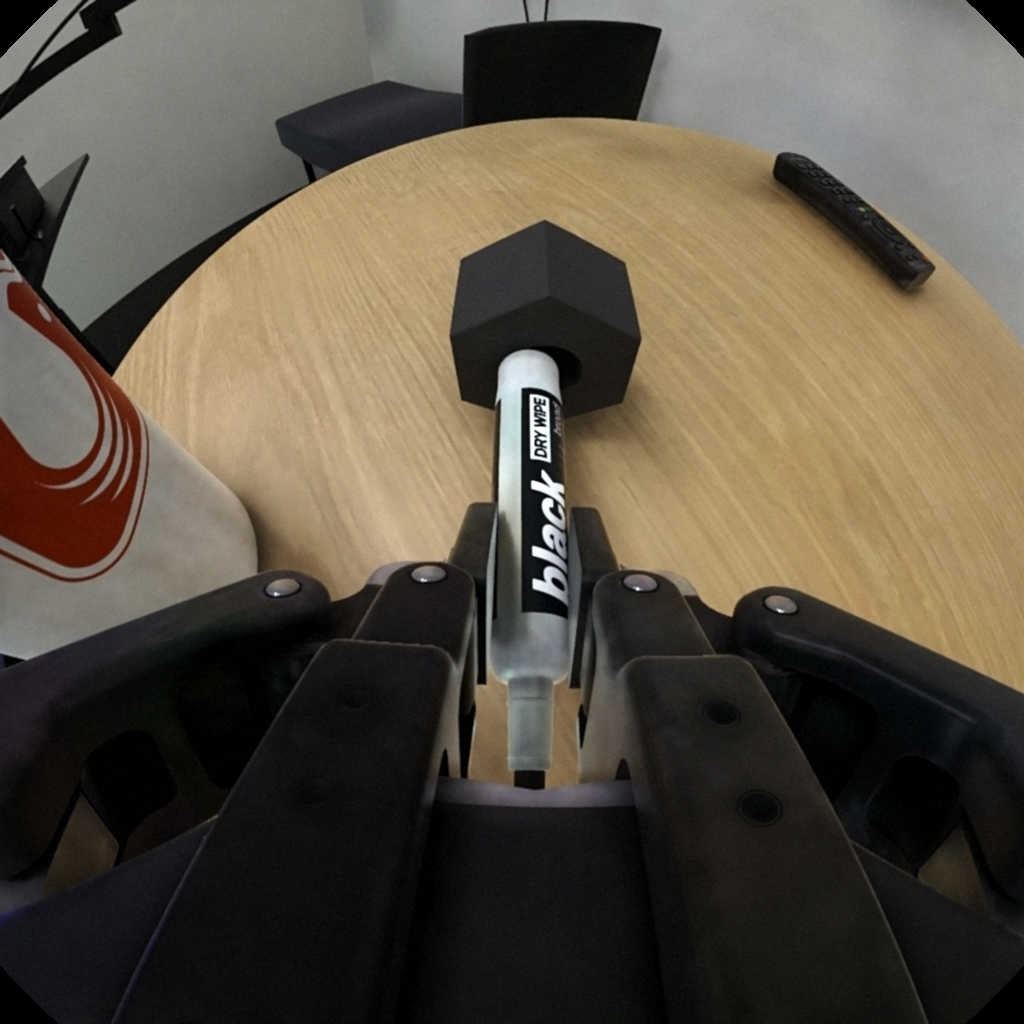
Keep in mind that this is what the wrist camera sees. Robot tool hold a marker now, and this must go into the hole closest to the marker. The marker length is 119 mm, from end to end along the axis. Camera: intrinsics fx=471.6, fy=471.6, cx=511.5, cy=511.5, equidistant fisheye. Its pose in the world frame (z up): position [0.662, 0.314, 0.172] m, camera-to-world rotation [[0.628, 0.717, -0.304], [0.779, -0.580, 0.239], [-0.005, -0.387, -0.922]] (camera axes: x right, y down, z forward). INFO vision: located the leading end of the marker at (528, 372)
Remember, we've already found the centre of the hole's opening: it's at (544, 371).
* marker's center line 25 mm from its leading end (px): (528, 429)

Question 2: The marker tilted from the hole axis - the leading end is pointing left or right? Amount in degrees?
1° left

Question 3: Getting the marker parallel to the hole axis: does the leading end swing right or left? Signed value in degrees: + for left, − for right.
-1
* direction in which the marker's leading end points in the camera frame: [0.02, -0.82, 0.57]

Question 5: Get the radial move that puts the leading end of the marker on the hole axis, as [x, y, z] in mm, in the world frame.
[3.3, 3.9, -1.7]
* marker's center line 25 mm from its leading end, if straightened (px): (528, 440)

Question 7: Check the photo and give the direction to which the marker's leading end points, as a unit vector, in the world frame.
[-0.75, 0.63, -0.20]
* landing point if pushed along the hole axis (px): (528, 367)

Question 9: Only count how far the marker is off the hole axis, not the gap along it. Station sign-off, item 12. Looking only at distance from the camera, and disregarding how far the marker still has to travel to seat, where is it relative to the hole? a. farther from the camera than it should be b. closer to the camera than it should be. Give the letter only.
b

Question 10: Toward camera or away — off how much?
2 mm toward the camera.

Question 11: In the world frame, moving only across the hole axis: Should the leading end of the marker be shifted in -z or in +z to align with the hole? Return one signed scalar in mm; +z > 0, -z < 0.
-2
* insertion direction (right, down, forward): [0.02, -0.92, 0.39]

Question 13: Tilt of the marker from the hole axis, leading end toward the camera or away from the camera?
away

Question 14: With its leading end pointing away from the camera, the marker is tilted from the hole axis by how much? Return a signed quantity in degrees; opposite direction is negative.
12
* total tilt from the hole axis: 12°
